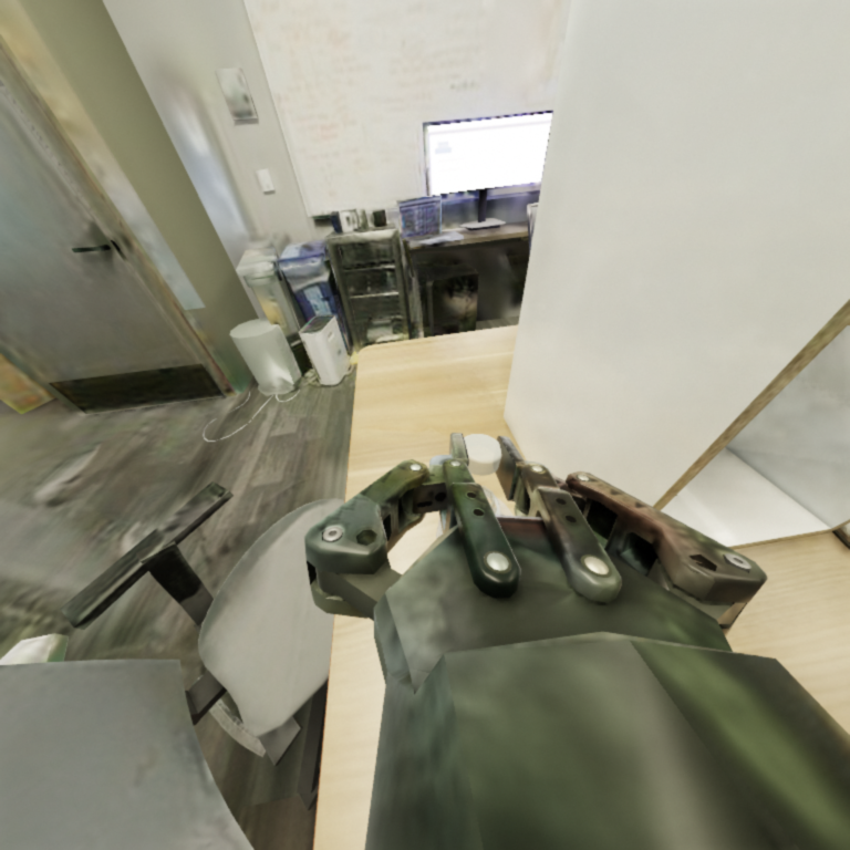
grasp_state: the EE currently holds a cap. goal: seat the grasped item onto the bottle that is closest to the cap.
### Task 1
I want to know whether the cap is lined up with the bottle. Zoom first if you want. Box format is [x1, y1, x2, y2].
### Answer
[440, 410, 560, 530]
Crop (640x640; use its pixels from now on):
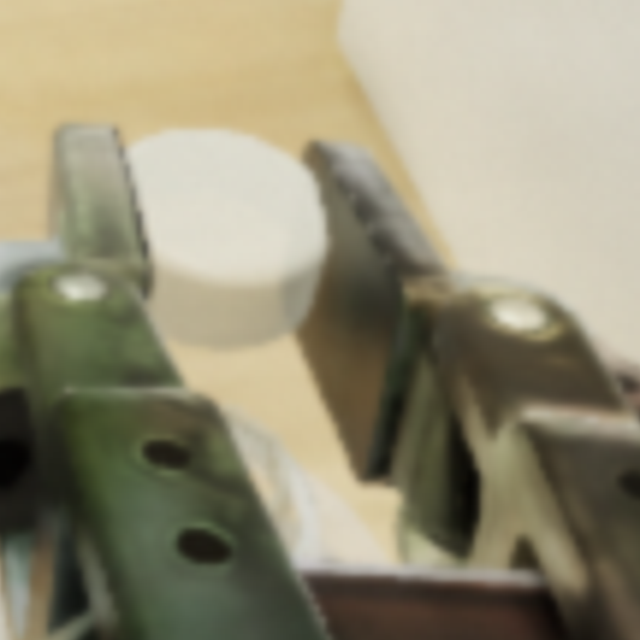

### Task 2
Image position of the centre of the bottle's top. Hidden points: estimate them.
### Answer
[214, 464]

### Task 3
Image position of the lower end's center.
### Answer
[203, 266]

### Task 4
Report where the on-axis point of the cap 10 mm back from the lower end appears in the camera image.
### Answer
[218, 203]

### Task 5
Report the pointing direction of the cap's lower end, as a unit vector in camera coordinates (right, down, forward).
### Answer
[-0.04, 0.78, 0.62]

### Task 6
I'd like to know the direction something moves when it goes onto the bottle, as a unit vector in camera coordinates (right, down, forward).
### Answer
[0.07, 0.73, 0.68]

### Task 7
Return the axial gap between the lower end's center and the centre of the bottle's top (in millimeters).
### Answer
35.8

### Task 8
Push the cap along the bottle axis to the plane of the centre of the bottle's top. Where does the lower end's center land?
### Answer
[187, 439]

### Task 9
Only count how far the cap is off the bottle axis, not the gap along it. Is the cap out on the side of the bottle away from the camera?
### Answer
Yes

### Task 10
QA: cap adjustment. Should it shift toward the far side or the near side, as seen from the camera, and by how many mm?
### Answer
Near side, 3.2 mm

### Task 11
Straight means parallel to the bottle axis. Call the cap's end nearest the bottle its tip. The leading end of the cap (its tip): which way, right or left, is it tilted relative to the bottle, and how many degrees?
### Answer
Left, 5°
